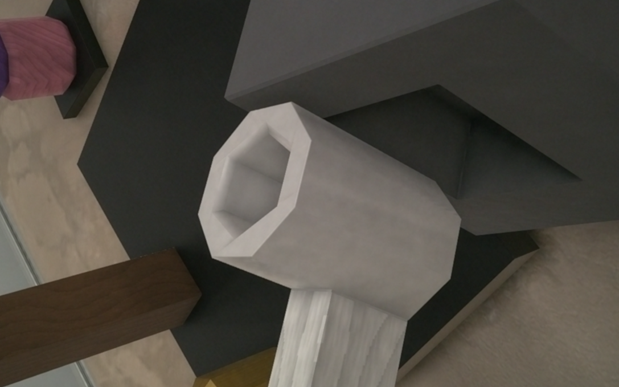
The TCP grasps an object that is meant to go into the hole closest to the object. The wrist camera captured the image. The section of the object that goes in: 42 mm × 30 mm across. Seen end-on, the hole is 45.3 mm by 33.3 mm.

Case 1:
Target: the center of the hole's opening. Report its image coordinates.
[449, 150]
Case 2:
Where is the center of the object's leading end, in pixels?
[346, 147]
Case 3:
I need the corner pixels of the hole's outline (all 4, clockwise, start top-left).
[316, 120], [438, 83], [584, 180], [457, 200]
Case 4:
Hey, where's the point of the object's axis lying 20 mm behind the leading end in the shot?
[325, 241]
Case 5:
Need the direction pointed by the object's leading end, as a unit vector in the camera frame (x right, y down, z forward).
[0.24, -0.93, 0.27]
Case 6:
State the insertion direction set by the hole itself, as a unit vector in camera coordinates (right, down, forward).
[0.23, -0.92, 0.33]
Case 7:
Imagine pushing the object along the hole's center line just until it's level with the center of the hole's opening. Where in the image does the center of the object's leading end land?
[351, 125]
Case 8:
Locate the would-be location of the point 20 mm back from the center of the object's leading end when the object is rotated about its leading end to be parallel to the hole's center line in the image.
[327, 239]
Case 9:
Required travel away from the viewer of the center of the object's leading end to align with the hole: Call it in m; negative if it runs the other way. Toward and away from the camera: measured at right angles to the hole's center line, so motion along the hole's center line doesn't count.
0.0036
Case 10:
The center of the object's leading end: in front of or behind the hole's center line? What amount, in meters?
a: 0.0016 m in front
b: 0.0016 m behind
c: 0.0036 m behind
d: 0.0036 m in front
d
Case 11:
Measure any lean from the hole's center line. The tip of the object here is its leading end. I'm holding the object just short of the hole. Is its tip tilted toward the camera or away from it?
Toward the camera.
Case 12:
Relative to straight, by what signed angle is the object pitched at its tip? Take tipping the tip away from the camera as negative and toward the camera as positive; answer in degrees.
+3°
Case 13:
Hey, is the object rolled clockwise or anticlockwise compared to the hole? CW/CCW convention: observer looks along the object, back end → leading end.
Clockwise
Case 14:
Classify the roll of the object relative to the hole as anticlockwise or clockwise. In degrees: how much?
2° clockwise
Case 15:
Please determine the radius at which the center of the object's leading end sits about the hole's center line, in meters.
0.0209
